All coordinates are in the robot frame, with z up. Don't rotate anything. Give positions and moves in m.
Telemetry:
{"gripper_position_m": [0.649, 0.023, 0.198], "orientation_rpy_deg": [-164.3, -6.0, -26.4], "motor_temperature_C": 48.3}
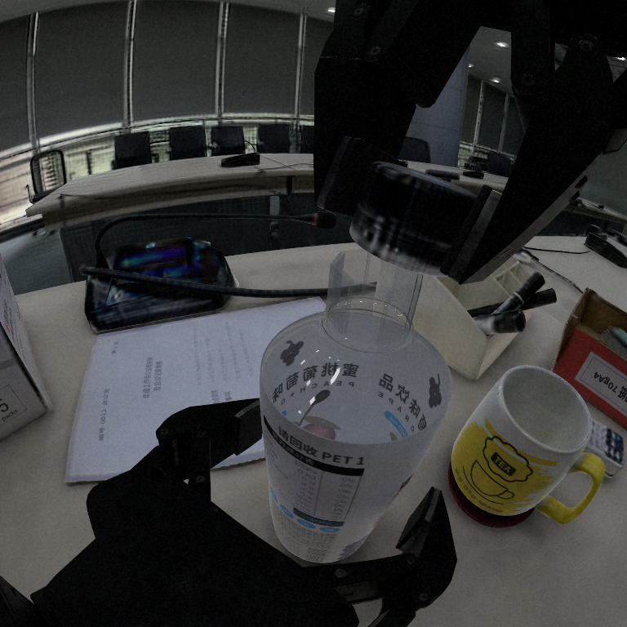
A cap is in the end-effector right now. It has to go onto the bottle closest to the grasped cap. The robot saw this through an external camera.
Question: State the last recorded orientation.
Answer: [-164.3, -6.0, -26.4]
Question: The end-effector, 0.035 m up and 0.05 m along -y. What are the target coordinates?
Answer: [0.649, -0.027, 0.233]
